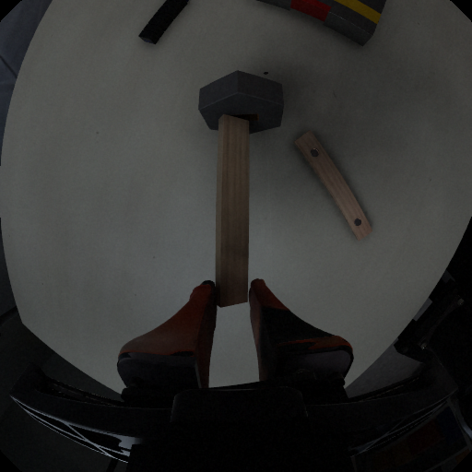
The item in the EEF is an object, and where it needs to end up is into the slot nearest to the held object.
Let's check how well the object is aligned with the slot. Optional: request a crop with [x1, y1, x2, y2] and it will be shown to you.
[140, 80, 280, 220]
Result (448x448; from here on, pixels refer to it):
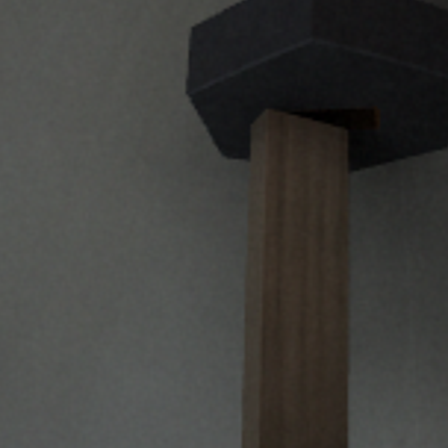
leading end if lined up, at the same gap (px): x=328, y=125
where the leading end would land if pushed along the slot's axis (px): x=300, y=119
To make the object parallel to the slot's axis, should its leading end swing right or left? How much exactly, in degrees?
left, 1 degree
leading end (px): x=300, y=125
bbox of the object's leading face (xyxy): [250, 106, 349, 143]
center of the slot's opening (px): x=328, y=120
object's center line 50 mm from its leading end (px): x=297, y=382
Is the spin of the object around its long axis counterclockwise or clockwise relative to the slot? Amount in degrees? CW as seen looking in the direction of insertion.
clockwise, 35 degrees
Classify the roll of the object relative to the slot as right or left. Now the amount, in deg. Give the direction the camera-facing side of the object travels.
right, 35 degrees
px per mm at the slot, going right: 5.3
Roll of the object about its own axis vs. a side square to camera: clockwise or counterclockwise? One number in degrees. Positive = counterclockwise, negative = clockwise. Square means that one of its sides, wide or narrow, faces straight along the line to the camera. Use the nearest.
-27
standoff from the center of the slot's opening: 1 mm
